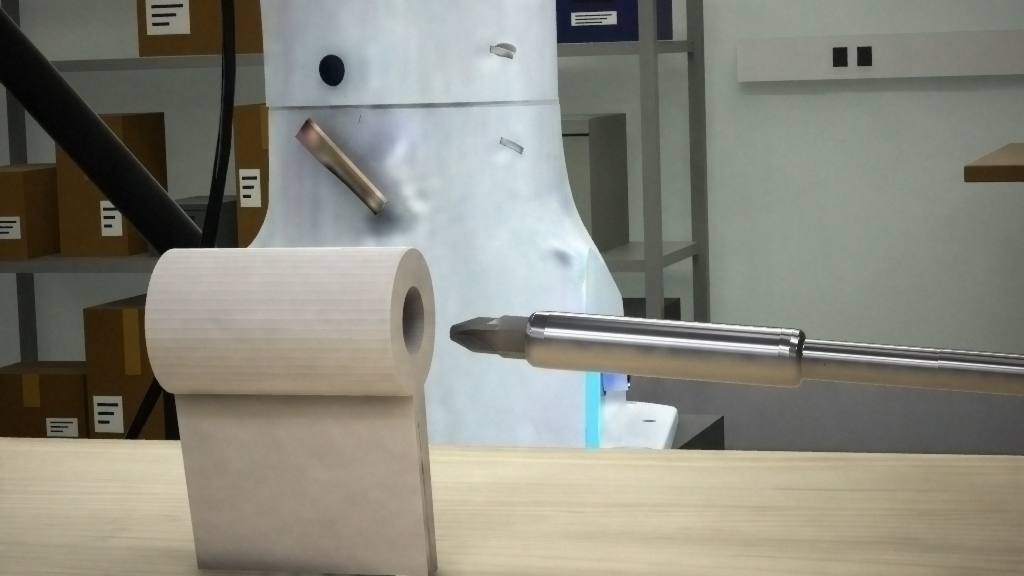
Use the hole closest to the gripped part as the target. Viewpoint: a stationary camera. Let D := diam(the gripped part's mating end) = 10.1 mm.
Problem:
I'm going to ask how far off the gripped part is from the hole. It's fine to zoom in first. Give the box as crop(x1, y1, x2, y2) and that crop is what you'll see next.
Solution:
crop(330, 140, 650, 460)
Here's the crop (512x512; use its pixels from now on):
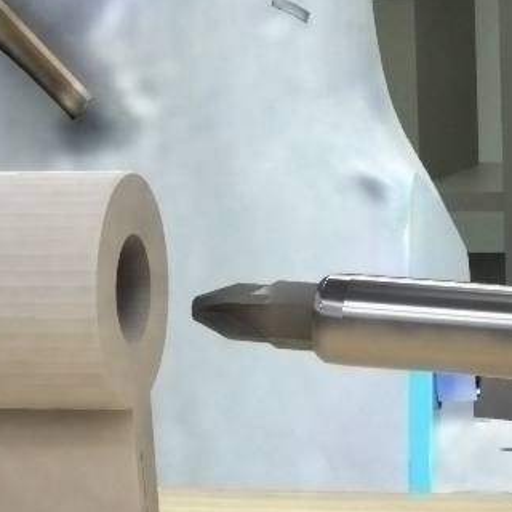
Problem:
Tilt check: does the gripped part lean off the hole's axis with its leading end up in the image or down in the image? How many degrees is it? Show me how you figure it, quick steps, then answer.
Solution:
Leading end at (194, 308)
30 mm back along its center line: (462, 328)
If it were straight, that would be at (461, 308)
The difference has a component of 20.1 px down in the image
At about 9.3 px/mm, that's 20.1 / 9.3 = 2.2 mm
Its rear end leans asin(2.2 / 30) = 4° that way, so its leading end points up in the image
Final answer: 4 degrees up
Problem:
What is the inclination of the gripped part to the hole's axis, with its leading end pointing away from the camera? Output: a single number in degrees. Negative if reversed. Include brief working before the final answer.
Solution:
If it were straight, the gripped part would be seen about 73° from end-on
It's seen about 75° from end-on
Its rear end leans 75 - 73 = 2° farther from the camera, so its leading end points closer to the camera
Final answer: -2
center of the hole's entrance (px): (133, 289)
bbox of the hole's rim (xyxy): [115, 233, 150, 346]
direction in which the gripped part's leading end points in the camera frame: [-0.97, -0.07, 0.24]
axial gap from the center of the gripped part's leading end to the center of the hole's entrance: 7.0 mm
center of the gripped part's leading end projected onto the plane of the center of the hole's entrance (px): (133, 308)
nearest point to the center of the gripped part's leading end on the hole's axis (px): (194, 290)
